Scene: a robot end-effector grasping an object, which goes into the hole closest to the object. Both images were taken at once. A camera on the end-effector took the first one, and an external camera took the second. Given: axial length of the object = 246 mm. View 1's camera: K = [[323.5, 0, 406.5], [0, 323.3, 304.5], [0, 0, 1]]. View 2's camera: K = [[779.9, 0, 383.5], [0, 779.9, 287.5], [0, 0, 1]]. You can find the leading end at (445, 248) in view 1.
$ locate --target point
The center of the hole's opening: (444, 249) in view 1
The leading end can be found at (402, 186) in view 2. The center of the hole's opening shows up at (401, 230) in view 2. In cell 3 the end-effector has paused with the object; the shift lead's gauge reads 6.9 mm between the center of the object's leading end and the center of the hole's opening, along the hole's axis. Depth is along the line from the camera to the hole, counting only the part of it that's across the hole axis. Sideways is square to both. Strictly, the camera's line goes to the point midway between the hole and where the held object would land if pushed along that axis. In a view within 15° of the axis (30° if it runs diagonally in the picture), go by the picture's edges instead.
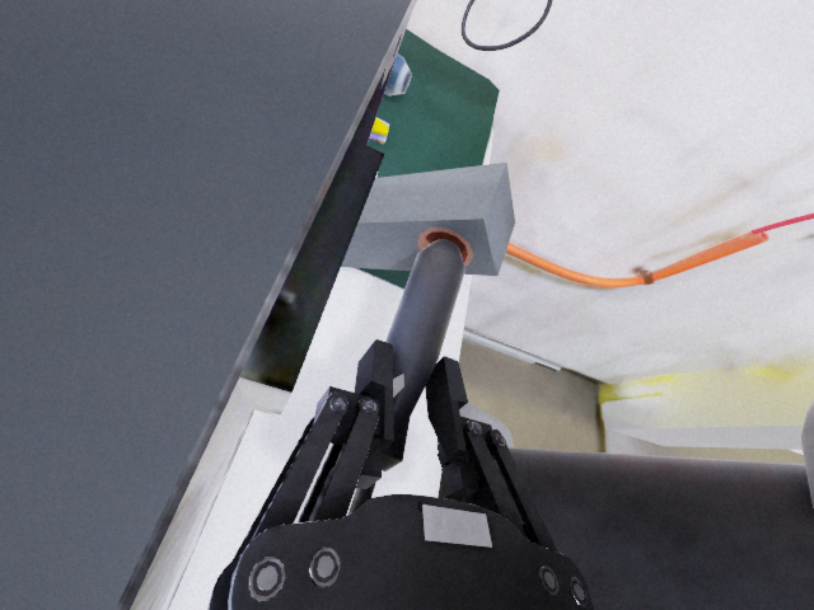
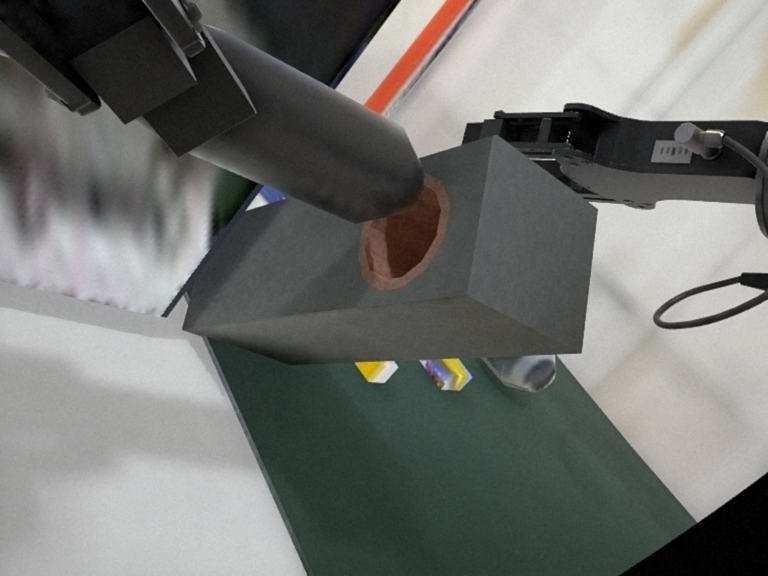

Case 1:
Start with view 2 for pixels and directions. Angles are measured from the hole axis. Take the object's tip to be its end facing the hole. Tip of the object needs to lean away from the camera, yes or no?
No
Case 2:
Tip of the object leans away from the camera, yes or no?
Yes
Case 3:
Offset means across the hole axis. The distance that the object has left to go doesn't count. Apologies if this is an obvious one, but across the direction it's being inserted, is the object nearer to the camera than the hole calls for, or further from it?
nearer
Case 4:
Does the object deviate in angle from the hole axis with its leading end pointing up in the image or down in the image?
Up
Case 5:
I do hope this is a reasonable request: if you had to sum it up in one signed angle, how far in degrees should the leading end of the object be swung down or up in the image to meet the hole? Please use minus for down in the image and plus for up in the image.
-4°
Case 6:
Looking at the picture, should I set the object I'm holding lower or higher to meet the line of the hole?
lower
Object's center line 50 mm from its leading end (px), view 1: (414, 343)
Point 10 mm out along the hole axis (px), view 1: (438, 263)
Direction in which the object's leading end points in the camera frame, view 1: [0.31, -0.85, 0.42]
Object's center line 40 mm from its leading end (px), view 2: (259, 118)
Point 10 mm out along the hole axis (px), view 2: (370, 214)
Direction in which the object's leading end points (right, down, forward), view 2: [0.70, 0.24, 0.67]
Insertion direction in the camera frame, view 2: [0.71, 0.33, 0.62]
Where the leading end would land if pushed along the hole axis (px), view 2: (422, 198)
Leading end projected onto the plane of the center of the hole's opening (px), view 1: (450, 238)
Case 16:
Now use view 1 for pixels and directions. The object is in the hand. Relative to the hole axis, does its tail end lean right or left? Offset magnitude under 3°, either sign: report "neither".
Right
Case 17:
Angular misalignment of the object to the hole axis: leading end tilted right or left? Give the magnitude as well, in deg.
Left, 5°
